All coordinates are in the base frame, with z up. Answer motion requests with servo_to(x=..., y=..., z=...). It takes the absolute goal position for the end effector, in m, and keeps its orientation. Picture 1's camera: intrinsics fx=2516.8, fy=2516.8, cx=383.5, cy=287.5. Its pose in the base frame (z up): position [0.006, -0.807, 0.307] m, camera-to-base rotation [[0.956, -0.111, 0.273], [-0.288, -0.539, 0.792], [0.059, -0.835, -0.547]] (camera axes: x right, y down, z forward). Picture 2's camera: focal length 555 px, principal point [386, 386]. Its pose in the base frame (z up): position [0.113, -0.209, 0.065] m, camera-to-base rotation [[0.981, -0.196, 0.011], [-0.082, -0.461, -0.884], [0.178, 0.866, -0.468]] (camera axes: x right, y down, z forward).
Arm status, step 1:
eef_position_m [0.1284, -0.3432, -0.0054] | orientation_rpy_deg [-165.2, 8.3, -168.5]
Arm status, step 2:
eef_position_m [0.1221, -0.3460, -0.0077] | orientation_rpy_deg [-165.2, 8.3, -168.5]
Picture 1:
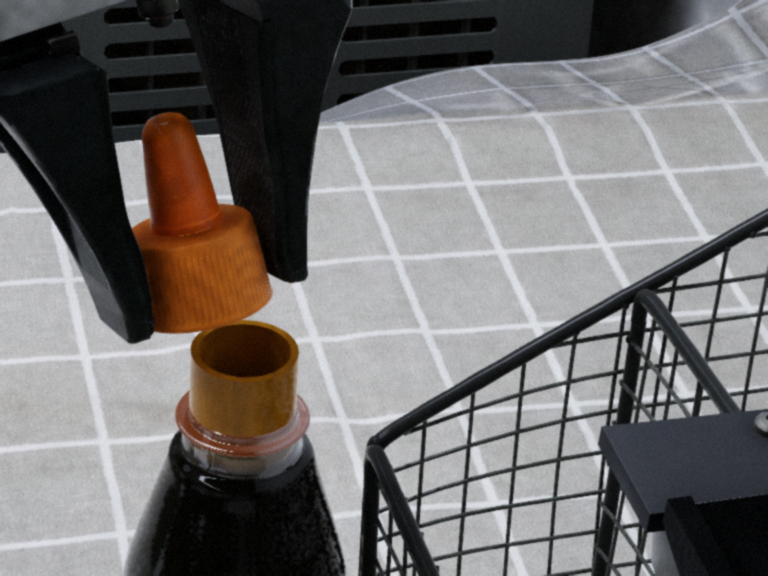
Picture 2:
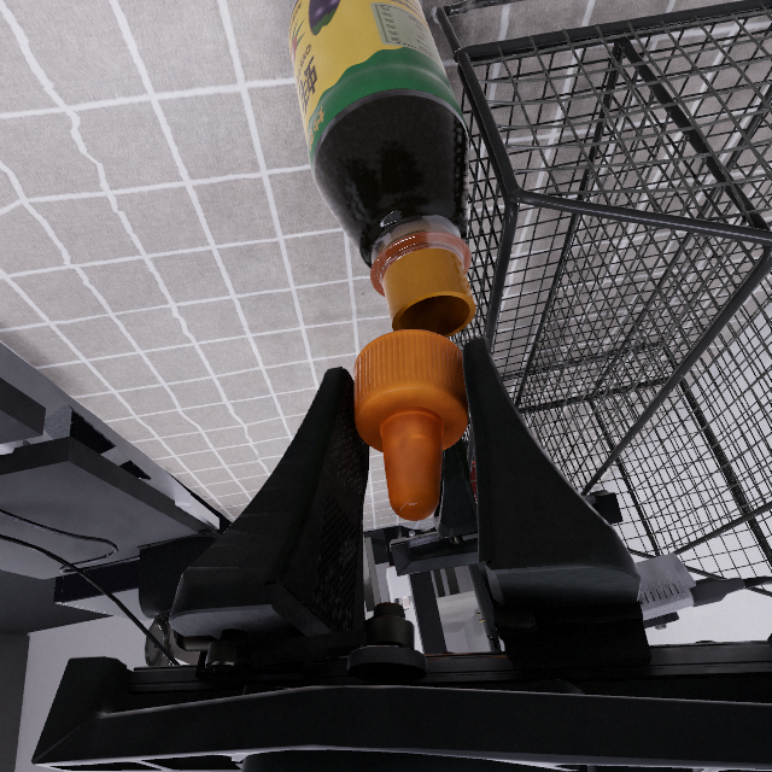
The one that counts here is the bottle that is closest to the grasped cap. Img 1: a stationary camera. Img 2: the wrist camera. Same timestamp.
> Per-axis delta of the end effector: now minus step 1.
[-0.0063, -0.0028, -0.0023]

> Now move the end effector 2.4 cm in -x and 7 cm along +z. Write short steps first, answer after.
Now at [0.1221, -0.3460, -0.0077]
Move by [-0.0240, 0.0000, 0.0700]
x: 0.1221 - 0.0240 = 0.0981
y: -0.3460 + 0.0000 = -0.3460
z: -0.0077 + 0.0700 = 0.0623
Final answer: servo_to(x=0.0981, y=-0.3460, z=0.0623)

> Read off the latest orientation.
[-165.2, 8.3, -168.5]

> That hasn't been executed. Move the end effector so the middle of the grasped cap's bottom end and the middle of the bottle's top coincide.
servo_to(x=0.1324, y=-0.3443, z=-0.0223)
